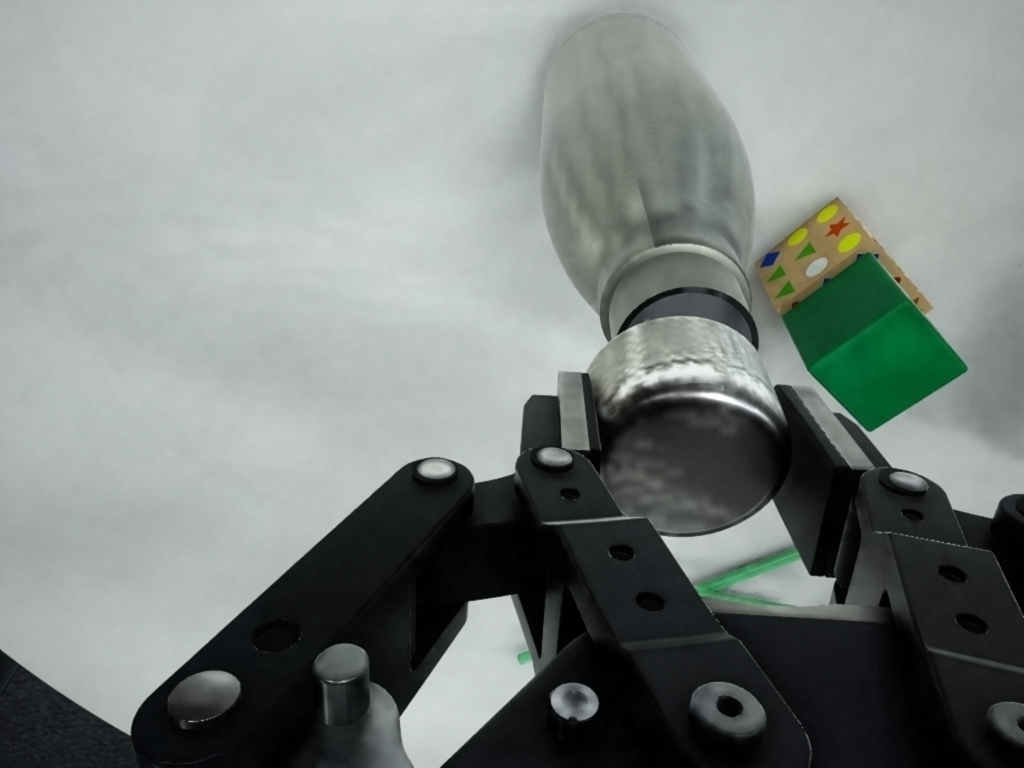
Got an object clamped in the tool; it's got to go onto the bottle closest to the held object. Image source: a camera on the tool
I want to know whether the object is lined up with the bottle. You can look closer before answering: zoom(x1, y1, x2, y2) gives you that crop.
zoom(520, 200, 870, 550)
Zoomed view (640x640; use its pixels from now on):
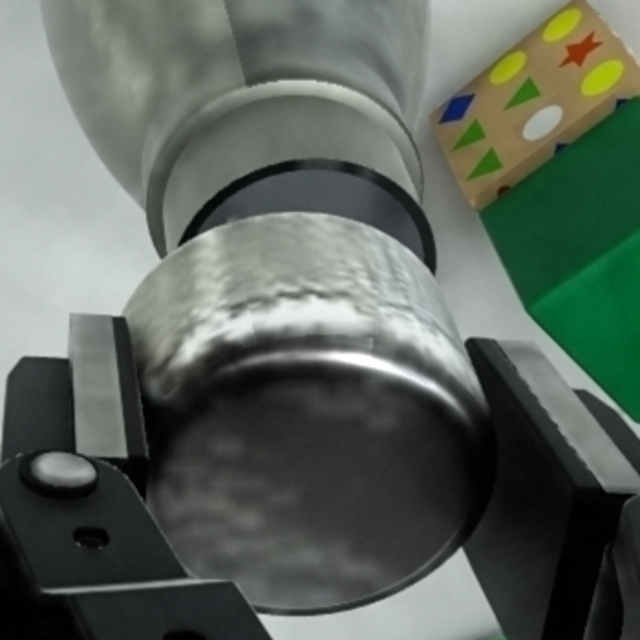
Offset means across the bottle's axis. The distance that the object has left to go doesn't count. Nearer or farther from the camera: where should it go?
nearer
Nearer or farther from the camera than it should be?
farther
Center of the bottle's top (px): (302, 276)
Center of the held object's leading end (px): (277, 350)
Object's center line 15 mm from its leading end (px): (295, 430)
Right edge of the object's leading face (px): (446, 311)
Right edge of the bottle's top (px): (437, 243)
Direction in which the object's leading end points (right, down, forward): [0.04, -0.57, 0.82]
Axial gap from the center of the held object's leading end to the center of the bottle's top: 10.8 mm
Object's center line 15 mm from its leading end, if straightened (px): (295, 428)
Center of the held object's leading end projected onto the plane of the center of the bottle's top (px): (266, 301)
